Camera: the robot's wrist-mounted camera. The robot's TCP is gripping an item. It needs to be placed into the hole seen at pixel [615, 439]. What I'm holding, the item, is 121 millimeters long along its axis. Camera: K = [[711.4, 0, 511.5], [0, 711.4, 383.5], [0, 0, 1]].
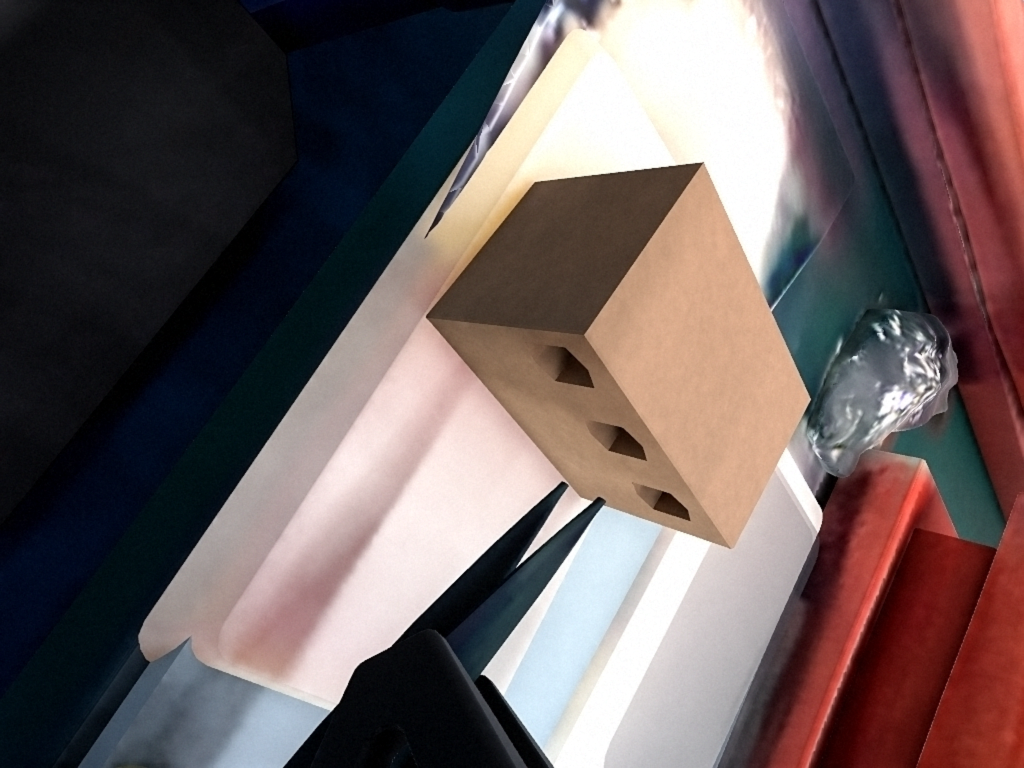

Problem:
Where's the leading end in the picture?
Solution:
(583, 490)
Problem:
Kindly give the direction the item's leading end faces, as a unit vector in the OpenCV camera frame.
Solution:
[0.66, -0.68, 0.32]
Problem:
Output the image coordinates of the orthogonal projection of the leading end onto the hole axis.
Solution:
(576, 501)
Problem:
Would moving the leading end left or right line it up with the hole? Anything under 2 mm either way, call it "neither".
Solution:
neither
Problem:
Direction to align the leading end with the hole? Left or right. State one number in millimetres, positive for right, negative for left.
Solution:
0.0
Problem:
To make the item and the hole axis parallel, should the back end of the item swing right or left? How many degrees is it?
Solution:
8 deg right
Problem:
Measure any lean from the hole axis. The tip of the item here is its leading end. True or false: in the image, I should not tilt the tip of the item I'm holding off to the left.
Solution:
False
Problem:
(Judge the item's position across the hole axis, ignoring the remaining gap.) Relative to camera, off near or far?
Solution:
Near
